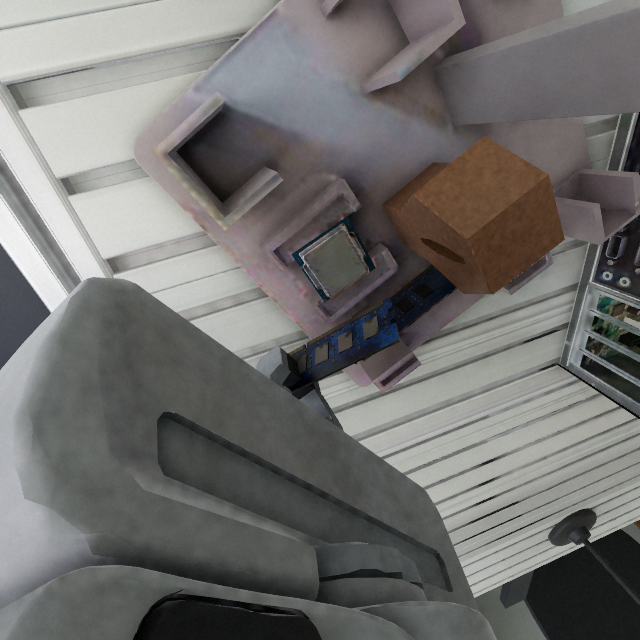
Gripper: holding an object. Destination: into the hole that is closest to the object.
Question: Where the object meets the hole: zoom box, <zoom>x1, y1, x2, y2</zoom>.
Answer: <zoom>270, 130, 630, 490</zoom>
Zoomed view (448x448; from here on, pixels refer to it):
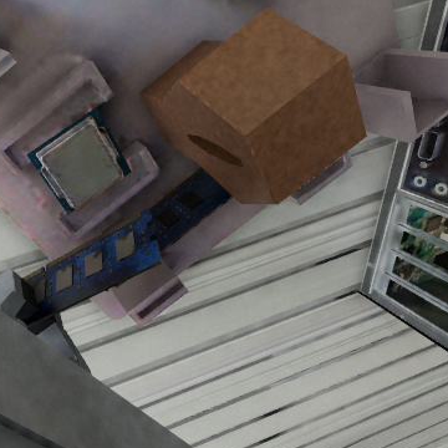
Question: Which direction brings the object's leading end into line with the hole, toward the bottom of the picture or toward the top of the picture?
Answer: Up
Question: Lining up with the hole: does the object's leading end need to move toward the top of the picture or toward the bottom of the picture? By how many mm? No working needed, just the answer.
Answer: 11.4 mm up
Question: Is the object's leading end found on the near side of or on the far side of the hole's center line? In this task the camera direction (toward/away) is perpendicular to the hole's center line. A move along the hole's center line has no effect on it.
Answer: Near side
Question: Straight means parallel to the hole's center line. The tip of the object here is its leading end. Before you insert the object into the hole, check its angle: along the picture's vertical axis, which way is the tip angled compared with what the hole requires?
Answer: Down
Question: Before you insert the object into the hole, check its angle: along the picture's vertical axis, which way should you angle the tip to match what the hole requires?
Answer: Up
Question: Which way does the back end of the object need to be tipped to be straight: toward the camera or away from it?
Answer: The back end needs to be tipped toward the camera.
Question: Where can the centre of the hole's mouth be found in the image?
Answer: (212, 149)
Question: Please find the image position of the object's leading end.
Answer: (154, 233)
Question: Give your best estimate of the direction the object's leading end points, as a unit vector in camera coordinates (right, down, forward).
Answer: [0.78, -0.45, -0.43]
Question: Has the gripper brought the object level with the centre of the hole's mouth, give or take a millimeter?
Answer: No
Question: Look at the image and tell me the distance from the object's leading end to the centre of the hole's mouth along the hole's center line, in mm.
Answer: 38.3
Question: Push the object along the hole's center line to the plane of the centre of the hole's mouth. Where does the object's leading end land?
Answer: (238, 167)
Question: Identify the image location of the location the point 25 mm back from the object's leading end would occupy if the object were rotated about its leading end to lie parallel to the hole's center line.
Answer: (102, 274)
